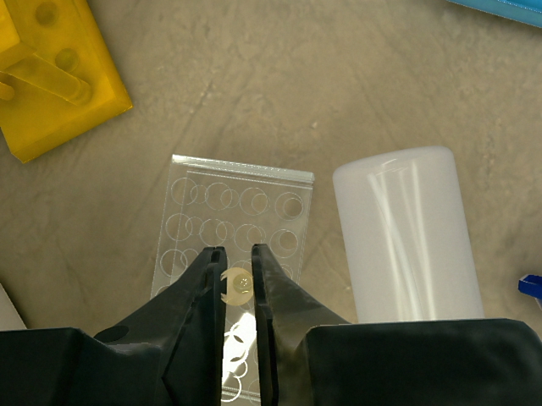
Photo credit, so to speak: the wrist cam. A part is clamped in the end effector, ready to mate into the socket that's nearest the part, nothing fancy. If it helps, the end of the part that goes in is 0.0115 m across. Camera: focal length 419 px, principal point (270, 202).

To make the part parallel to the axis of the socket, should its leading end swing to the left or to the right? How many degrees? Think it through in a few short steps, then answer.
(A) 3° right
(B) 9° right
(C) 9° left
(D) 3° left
Leading end at (243, 283)
50 mm back along its center line: (239, 285)
If it were straight, that would be at (217, 304)
The difference has a component of 20.6 px to the right
At about 2.61 px/mm, that's 20.6 / 2.61 = 7.9 mm
Its tail end leans asin(7.9 / 50) = 9° that way, so its leading end points to the left
=> B
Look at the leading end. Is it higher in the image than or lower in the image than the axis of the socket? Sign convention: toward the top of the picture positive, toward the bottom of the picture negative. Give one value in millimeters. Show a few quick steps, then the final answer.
Leading end at (243, 283), socket at (242, 274)
Gap along the axis ≈ 2.5 mm
Pushed straight in, it lands at (244, 282)
Its miss has a component of 7.7 px toward the bottom of the picture
Scale that way ≈ 2.01 px/mm
Offset = 7.7 / 2.01 = 3.8 mm
=> -3.8
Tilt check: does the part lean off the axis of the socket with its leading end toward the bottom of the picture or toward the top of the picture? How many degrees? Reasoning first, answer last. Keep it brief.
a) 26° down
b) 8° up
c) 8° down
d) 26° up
Leading end at (243, 283)
50 mm back along its center line: (239, 285)
If it were straight, that would be at (217, 304)
The difference has a component of 19.1 px toward the top of the picture
At about 2.68 px/mm, that's 19.1 / 2.68 = 7.1 mm
Its tail end leans asin(7.1 / 50) = 8° that way, so its leading end points toward the bottom of the picture
=> c
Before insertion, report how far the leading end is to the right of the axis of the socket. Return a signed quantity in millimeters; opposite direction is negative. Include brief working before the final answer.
Leading end at (243, 283), socket at (242, 274)
Gap along the axis ≈ 2.5 mm
Pushed straight in, it lands at (244, 282)
Its miss has a component of 1.6 px to the right
Scale that way ≈ 1.97 px/mm
Offset = 1.6 / 1.97 = 0.8 mm
=> 0.8
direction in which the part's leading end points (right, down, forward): [-0.03, 0.18, 0.98]
